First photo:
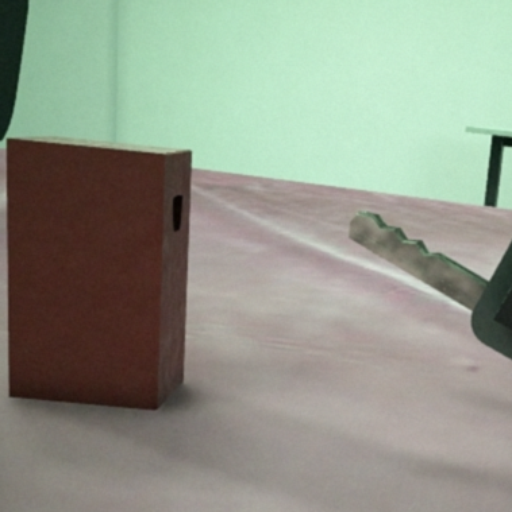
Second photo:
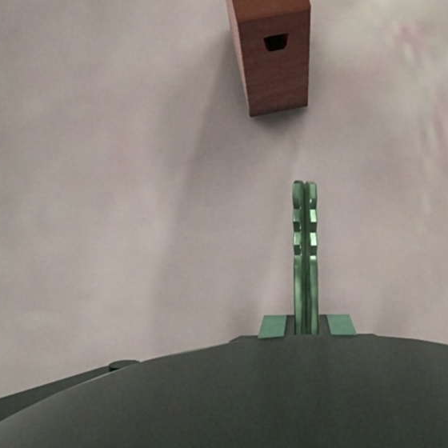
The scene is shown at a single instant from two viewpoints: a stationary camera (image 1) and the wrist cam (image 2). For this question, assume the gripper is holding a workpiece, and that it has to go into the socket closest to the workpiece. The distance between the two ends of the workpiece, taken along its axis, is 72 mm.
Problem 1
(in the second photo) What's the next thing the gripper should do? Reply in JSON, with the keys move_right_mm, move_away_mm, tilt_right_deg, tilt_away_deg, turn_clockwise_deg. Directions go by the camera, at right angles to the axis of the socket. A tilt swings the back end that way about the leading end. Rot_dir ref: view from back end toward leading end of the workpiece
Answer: {"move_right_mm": 1.0, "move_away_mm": 2.1, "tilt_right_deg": 13, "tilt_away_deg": -23, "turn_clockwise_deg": 0}
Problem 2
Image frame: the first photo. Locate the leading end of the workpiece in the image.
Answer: (352, 221)
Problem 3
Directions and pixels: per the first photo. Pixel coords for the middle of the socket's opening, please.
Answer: (177, 213)
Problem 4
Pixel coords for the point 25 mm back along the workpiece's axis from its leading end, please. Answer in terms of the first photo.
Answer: (461, 285)
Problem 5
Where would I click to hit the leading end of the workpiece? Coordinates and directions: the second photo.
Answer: (304, 180)
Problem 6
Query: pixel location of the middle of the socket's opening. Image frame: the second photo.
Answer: (276, 42)
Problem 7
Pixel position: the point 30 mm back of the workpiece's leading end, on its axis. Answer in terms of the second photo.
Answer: (306, 317)
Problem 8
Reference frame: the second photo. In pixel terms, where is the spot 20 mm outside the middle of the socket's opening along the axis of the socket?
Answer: (294, 120)
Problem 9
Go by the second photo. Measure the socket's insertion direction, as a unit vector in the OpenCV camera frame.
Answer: [-0.23, -0.93, 0.30]
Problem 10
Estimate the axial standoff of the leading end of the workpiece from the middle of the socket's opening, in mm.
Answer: 34.9 mm
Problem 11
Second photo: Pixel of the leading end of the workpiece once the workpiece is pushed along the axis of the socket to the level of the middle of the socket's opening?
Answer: (270, 39)
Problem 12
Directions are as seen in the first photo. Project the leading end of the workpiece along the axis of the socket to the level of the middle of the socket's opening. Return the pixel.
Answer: (175, 203)
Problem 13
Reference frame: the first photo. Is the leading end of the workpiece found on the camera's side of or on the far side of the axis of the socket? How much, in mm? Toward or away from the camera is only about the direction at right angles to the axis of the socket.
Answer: camera's side, 1.5 mm
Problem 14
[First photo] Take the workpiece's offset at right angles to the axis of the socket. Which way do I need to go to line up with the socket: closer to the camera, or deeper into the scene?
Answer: Deeper into the scene.
